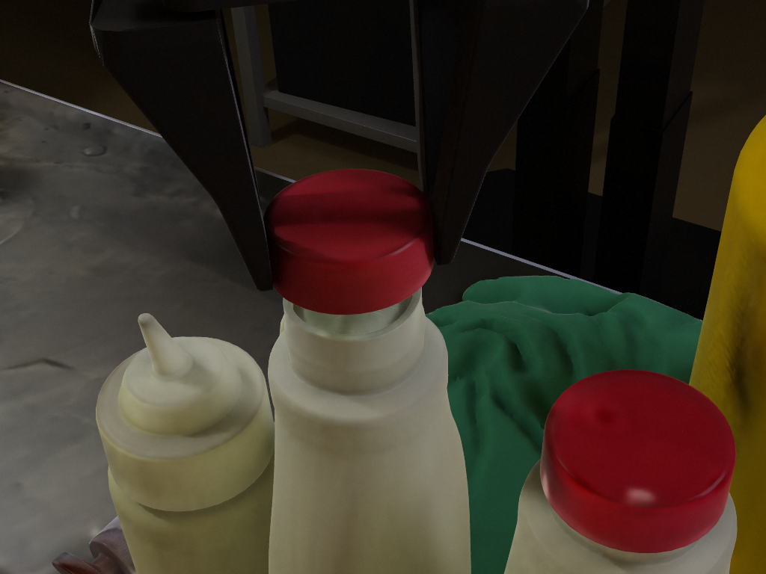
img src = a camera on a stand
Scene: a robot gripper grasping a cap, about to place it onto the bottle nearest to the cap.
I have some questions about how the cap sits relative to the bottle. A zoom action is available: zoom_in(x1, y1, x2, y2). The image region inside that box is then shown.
zoom_in(180, 110, 430, 360)
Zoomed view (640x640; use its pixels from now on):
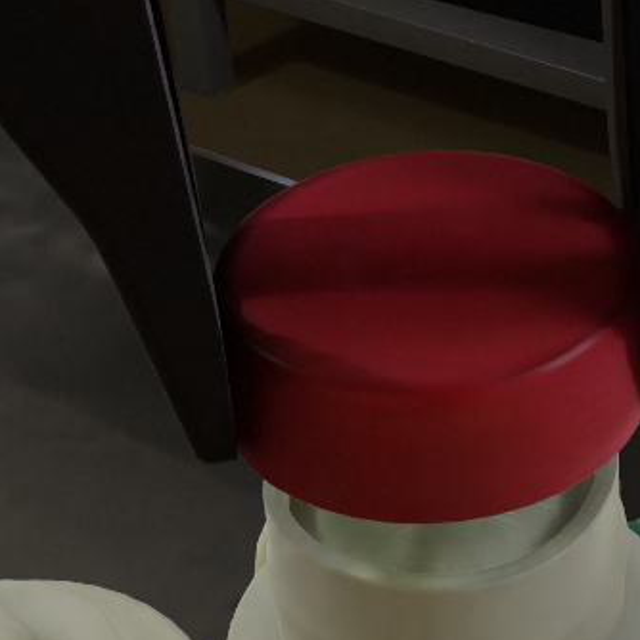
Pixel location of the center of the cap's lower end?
[436, 386]
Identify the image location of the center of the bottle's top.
[434, 463]
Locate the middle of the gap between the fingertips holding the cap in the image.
[439, 392]
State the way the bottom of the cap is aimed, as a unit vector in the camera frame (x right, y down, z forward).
[0.05, 0.78, 0.63]
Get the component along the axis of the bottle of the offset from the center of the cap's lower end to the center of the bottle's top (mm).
12.1 mm
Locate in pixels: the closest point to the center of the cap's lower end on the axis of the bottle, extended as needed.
[425, 362]
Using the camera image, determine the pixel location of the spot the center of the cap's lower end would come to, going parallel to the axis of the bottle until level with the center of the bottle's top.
[444, 487]
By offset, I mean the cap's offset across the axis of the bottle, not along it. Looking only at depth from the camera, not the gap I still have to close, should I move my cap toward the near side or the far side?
Toward the far side.
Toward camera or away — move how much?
3.5 mm away from the camera.
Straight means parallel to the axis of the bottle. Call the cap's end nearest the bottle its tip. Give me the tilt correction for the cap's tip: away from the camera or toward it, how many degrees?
Away from the camera, 2°
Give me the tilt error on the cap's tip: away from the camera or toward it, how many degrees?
Toward the camera, 2°
